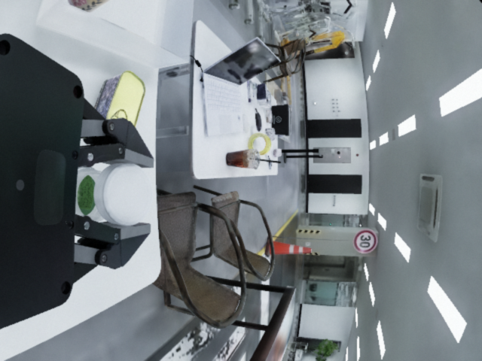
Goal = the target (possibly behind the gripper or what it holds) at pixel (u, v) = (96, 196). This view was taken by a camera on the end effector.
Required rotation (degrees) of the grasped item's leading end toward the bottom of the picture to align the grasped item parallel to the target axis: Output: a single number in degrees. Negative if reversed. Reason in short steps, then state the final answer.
Leading end at (120, 193)
10 mm back along its center line: (128, 194)
If it were straight, that would be at (130, 194)
The difference has a component of 0.0 px toward the top of the picture
At about 1.63 px/mm, that's 0.0 / 1.63 = 0.0 mm
Its tail end leans asin(0.0 / 10) = 0° that way
=> 0
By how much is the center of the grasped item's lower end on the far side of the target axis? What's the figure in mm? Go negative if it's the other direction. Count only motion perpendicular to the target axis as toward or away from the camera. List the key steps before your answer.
Leading end at (120, 193), target at (96, 196)
Gap along the axis ≈ 17.7 mm
Pushed straight on, it lands at (103, 192)
Its miss has a component of 7.4 px further from the camera
Scale that way ≈ 1.13 px/mm
Offset = 7.4 / 1.13 = 6.5 mm
=> +6.5
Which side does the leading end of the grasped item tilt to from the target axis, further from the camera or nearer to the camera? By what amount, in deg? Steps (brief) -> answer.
Leading end at (120, 193)
10 mm back along its center line: (128, 194)
If it were straight, that would be at (130, 194)
The difference has a component of 1.7 px nearer to the camera
At about 1.15 px/mm, that's 1.7 / 1.15 = 1.5 mm
Its tail end leans asin(1.5 / 10) = 9° that way, so its leading end points further from the camera
=> 9 degrees further
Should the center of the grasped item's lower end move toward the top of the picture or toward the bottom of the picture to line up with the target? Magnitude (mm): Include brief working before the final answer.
Leading end at (120, 193), target at (96, 196)
Gap along the axis ≈ 17.7 mm
Pushed straight on, it lands at (103, 192)
Its miss has a component of 4.2 px toward the top of the picture
Scale that way ≈ 1.48 px/mm
Offset = 4.2 / 1.48 = 2.8 mm
=> 2.8 mm down
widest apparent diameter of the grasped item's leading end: 61 px
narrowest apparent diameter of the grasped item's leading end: 49 px
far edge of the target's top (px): (115, 197)
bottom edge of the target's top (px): (95, 222)
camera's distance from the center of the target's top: 17.4 cm
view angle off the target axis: 36 degrees
